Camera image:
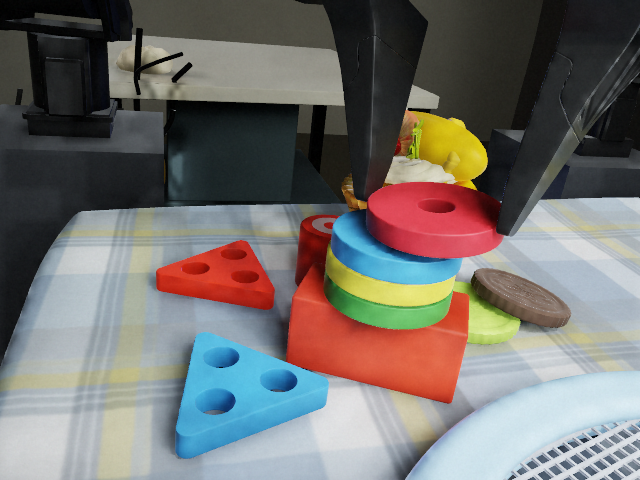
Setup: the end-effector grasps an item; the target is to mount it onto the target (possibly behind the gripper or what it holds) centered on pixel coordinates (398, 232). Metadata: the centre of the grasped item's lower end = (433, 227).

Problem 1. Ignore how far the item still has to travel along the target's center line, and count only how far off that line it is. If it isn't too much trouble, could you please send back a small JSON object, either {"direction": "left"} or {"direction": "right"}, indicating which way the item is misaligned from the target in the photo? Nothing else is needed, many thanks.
{"direction": "right"}
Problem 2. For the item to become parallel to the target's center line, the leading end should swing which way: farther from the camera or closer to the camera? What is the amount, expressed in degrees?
closer, 3°
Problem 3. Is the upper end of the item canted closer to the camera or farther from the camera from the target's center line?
closer
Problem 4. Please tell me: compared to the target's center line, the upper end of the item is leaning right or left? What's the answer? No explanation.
left
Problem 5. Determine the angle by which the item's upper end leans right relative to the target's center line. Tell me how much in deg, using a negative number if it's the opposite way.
-4
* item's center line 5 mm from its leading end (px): (435, 213)
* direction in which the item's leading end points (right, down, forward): [-0.02, 0.90, 0.44]
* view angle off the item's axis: 66°
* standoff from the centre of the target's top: 0.4 cm
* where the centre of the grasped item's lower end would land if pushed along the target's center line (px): (431, 238)
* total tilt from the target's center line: 5°
